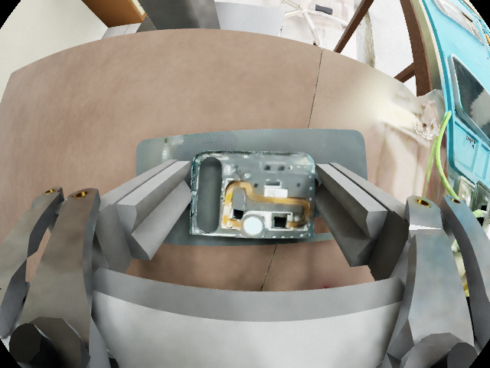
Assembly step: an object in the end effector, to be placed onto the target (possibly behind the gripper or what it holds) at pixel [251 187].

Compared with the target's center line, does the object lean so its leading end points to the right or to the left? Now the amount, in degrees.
Can't tell exactly from this view: somewhere between 6° left and 46° right. A closer look or another angle would help.

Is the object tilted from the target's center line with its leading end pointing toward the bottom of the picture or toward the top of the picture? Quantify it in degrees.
Hard to tell from this view: probably between 12° up and 40° down. I'd look again from closer, or from another side.

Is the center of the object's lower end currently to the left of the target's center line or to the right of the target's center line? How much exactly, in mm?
Right, 0.8 mm

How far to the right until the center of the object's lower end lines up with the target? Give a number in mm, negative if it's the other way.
-0.8

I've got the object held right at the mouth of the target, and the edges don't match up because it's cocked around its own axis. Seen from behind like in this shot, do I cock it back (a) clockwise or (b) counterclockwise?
b

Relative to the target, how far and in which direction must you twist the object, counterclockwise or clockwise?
Twist it 4° counterclockwise.

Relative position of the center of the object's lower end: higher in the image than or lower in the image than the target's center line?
Lower

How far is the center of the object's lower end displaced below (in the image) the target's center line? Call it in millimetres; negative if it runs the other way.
3.3

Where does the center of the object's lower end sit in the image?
(252, 194)

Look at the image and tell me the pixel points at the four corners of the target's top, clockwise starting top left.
(135, 140), (363, 129), (367, 235), (140, 243)

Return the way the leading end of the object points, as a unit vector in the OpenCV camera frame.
[0.05, 0.07, 1.00]

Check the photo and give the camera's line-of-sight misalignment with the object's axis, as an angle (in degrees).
1°

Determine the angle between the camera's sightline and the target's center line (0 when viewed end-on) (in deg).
1°

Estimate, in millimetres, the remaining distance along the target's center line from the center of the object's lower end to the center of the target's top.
Hard to tell when looking along the axis: probably 0 to 13 mm. A side view would settle it.

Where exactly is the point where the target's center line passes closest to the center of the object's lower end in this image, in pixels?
(250, 188)

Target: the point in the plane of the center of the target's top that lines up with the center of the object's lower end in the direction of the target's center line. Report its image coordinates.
(252, 193)
